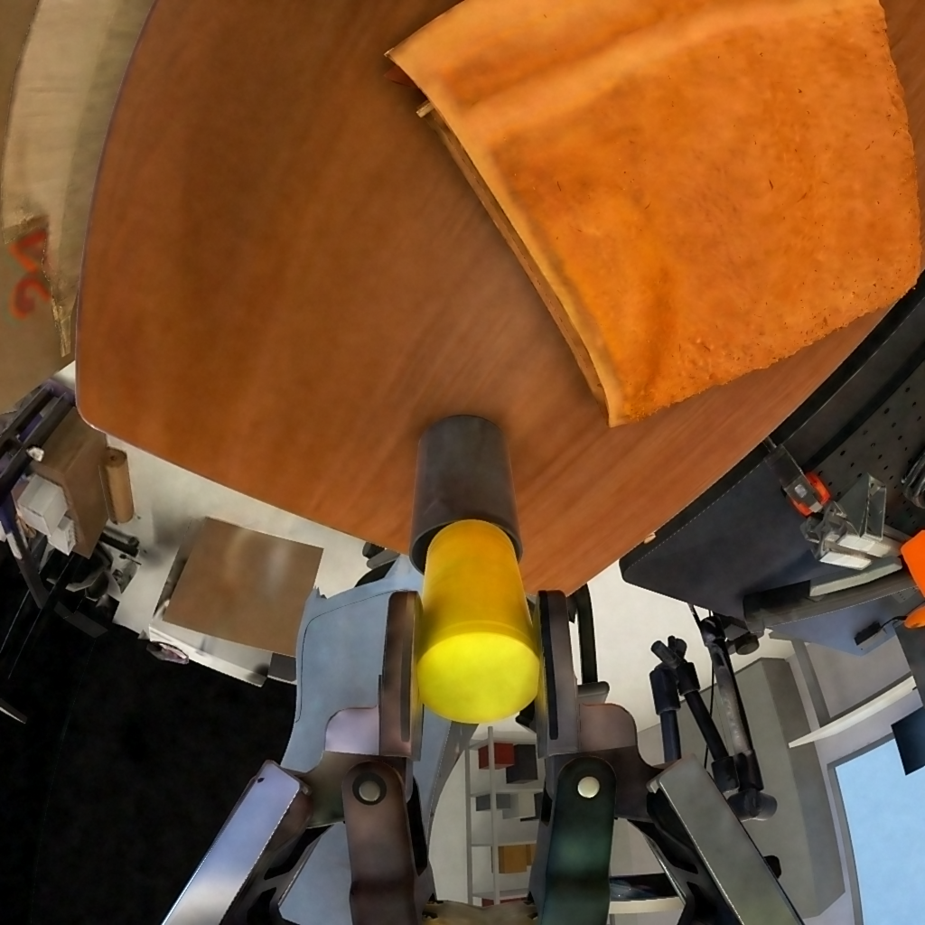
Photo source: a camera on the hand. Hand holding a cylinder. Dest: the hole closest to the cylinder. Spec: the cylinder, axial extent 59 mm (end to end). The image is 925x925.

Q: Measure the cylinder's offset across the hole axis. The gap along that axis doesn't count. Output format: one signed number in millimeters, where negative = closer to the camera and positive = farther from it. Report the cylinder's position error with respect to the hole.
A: -18.1
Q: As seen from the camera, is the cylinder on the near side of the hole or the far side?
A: near
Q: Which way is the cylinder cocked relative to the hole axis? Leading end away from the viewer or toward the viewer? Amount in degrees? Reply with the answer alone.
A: away, 26 degrees
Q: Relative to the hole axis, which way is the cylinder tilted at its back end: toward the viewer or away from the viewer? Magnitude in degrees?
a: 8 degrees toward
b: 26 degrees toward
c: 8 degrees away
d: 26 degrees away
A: b
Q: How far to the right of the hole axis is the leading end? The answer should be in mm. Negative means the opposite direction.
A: 1.8
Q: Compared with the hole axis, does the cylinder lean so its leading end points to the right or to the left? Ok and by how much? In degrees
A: left, 1 degree
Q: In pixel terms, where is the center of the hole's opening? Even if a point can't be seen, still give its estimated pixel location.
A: (465, 556)
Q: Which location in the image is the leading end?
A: (471, 559)
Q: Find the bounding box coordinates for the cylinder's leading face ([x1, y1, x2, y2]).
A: [427, 519, 514, 595]
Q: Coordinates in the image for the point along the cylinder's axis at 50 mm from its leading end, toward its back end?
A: (476, 656)
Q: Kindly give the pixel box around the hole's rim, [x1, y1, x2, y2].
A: [412, 521, 519, 584]
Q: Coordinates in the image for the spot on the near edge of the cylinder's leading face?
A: (469, 519)
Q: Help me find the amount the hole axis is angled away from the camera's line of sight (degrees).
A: 55 degrees
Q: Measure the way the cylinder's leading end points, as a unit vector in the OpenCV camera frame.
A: [-0.01, -0.29, 0.96]
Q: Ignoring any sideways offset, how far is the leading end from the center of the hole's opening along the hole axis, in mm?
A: 14.3 mm
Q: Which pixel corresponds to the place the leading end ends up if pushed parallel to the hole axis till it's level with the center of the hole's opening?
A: (469, 526)
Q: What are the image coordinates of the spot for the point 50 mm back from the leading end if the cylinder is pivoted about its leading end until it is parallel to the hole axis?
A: (475, 703)
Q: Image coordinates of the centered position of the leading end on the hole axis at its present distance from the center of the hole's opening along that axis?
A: (466, 587)
